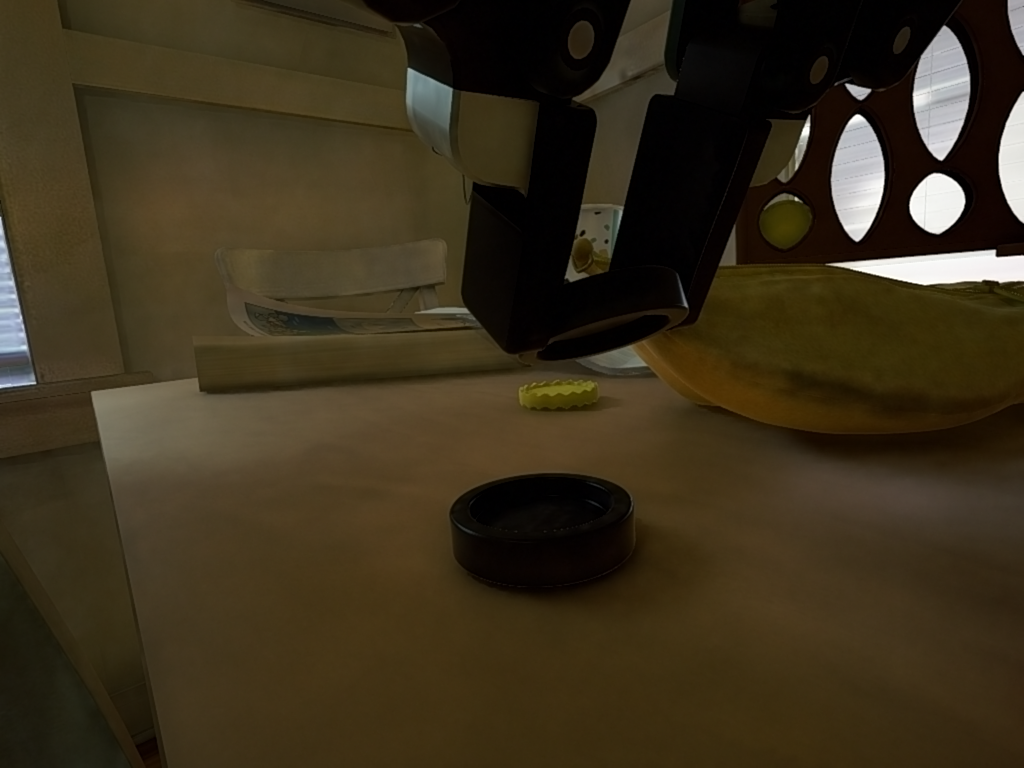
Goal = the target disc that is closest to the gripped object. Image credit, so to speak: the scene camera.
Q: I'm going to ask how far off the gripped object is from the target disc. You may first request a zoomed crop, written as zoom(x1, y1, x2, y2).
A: zoom(300, 120, 770, 590)
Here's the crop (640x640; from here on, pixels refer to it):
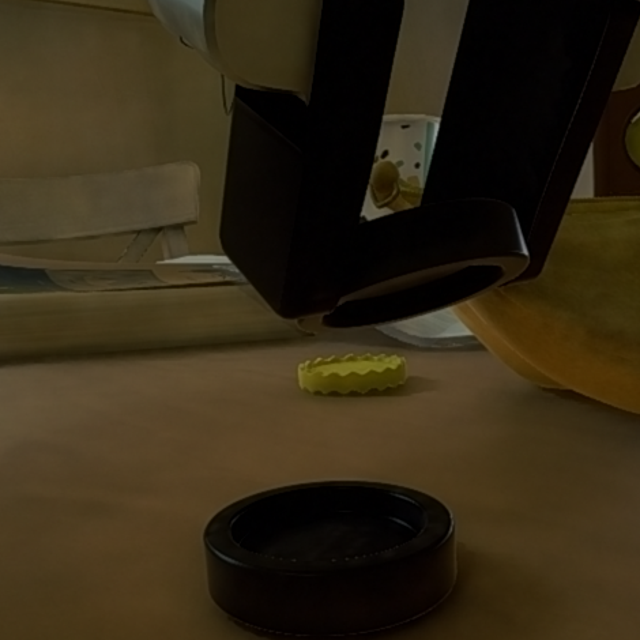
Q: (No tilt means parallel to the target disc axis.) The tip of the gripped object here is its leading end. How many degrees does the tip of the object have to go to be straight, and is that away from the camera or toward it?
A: 16.6°, away from the camera
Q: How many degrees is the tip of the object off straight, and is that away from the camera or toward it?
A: 16.6°, toward the camera
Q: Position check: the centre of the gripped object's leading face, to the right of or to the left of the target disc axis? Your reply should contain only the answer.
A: Right
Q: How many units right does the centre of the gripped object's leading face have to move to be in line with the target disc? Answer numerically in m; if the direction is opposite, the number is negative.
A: -0.013
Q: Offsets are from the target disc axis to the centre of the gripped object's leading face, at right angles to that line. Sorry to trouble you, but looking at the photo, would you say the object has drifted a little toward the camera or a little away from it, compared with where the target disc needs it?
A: away
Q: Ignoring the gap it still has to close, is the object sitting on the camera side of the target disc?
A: No
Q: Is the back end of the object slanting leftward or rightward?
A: It slants leftward.
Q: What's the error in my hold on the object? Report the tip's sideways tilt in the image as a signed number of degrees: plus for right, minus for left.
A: 11.1°
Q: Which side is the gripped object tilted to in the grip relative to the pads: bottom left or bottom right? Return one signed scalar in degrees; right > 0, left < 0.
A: -2.1
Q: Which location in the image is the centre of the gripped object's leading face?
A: (411, 299)
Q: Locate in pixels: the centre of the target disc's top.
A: (327, 518)
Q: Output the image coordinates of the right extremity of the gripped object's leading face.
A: (528, 268)
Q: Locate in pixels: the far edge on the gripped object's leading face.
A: (412, 319)
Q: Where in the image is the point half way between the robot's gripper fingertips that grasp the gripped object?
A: (383, 267)
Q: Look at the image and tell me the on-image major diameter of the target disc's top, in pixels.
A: 252
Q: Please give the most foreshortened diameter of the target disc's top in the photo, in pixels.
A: 93
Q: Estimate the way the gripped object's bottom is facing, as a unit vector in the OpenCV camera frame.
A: [0.24, 0.96, -0.15]
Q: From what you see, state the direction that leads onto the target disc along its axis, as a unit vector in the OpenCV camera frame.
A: [0.08, 0.99, 0.15]
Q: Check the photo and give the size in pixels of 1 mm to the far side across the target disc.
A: 2.9
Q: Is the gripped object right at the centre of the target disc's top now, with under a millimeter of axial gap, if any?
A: No
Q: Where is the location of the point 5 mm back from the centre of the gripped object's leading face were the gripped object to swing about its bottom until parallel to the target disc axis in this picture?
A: (409, 261)
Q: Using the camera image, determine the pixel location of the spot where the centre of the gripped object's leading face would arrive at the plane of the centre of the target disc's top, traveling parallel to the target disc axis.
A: (421, 486)
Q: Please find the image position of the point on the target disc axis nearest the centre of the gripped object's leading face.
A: (312, 313)
